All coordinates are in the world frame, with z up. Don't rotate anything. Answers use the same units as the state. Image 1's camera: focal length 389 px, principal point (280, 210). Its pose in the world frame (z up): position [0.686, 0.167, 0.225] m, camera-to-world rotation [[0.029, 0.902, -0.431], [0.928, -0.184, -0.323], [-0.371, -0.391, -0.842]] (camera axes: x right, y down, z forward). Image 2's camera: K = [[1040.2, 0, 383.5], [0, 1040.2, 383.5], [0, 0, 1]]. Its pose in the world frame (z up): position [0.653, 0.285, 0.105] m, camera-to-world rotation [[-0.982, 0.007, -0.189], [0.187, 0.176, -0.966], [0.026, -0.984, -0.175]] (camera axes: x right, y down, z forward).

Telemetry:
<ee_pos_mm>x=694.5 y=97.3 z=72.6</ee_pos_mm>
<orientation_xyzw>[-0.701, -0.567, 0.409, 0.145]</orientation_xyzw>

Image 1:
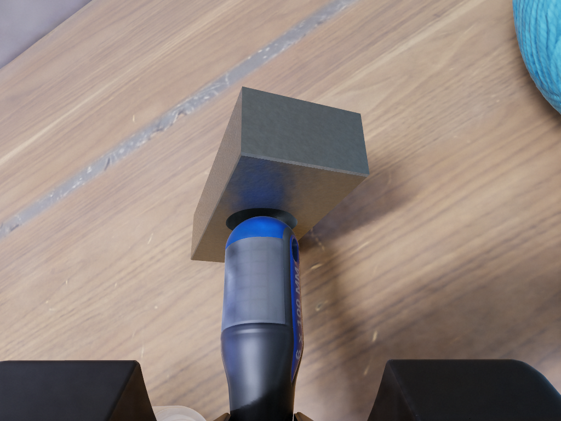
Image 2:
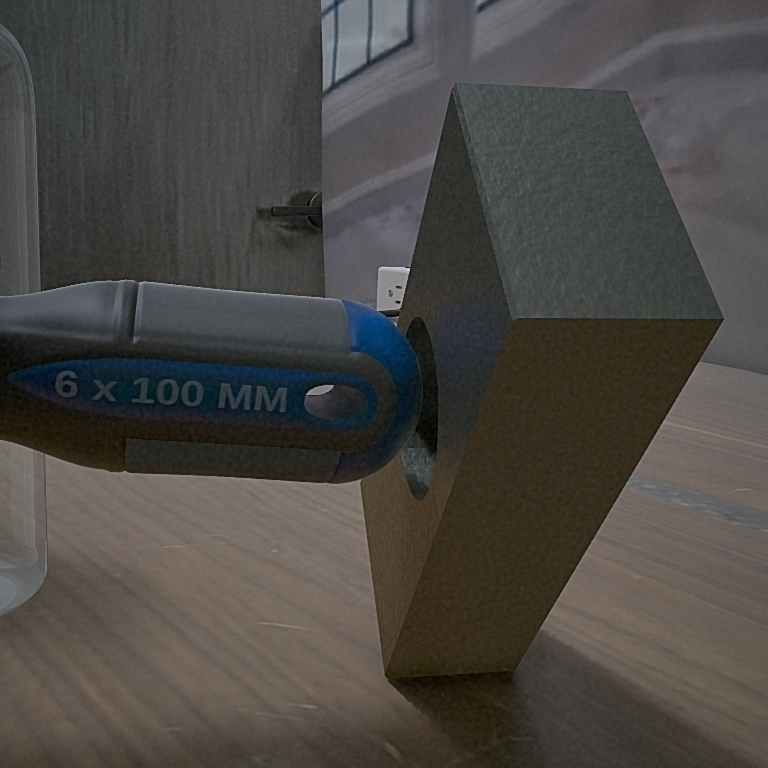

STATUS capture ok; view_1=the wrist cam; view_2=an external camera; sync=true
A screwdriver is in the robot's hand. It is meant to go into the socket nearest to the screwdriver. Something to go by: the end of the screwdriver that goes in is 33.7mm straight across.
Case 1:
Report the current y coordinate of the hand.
97.3
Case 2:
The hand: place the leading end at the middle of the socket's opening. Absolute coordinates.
x=693.9 y=95.9 z=70.1
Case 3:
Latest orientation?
[-0.701, -0.567, 0.409, 0.145]
